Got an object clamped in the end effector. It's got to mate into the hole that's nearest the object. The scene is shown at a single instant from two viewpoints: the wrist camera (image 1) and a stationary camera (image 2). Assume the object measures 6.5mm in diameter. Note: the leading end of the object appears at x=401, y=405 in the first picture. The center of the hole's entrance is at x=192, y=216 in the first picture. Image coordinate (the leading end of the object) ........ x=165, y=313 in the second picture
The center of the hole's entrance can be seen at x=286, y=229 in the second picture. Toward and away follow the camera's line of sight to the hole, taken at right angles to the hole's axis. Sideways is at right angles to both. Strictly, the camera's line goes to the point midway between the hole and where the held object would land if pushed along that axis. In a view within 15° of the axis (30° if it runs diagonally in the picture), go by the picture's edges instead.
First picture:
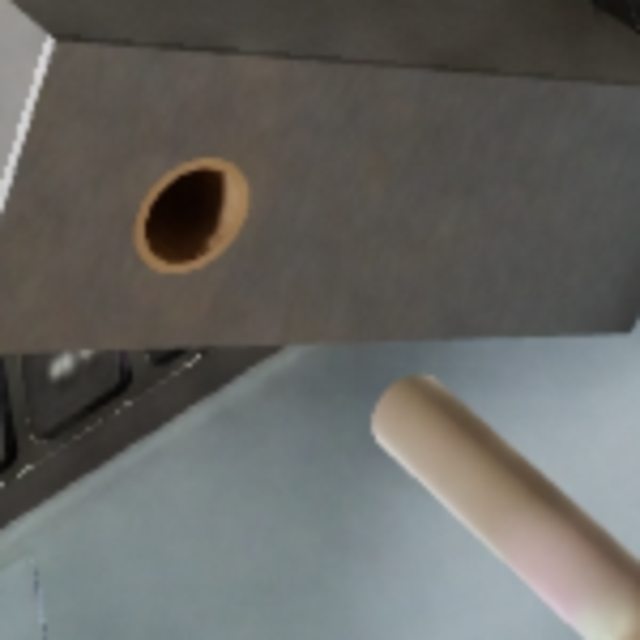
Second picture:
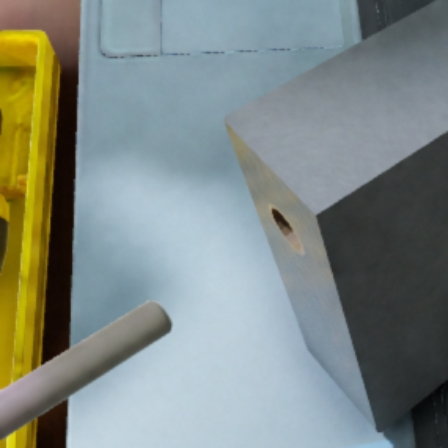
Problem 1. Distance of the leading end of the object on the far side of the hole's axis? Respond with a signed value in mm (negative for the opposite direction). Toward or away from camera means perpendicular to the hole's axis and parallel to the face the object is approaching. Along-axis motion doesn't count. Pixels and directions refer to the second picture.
8.7

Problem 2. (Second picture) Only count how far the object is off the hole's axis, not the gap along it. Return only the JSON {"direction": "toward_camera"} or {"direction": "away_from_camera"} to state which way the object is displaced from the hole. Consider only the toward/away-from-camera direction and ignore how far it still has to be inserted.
{"direction": "away_from_camera"}

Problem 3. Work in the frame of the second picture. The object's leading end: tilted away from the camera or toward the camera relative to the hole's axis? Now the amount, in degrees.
away, 4.9°
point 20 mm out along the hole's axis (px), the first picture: x=325, y=336
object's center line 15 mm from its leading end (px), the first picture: x=507, y=502
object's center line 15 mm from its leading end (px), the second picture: x=79, y=366
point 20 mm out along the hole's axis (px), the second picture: x=180, y=297
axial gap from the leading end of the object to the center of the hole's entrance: 22.8 mm
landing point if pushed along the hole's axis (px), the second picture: x=280, y=239
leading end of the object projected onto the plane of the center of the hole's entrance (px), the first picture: x=248, y=266
